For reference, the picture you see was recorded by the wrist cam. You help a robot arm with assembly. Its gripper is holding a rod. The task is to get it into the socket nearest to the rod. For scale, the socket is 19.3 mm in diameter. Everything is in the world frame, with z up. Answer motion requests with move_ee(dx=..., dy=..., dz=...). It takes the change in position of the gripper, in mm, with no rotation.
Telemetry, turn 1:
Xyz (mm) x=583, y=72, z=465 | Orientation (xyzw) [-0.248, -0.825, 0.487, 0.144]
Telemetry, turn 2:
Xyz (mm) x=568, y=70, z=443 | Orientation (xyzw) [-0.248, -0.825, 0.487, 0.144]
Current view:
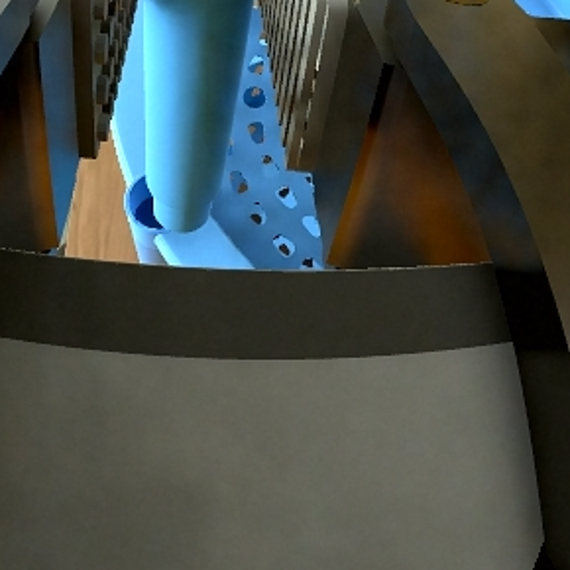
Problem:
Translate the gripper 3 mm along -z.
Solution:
move_ee(dx=0, dy=0, dz=-3)

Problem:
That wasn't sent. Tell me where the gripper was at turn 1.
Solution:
x=583, y=72, z=465

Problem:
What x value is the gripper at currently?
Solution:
568
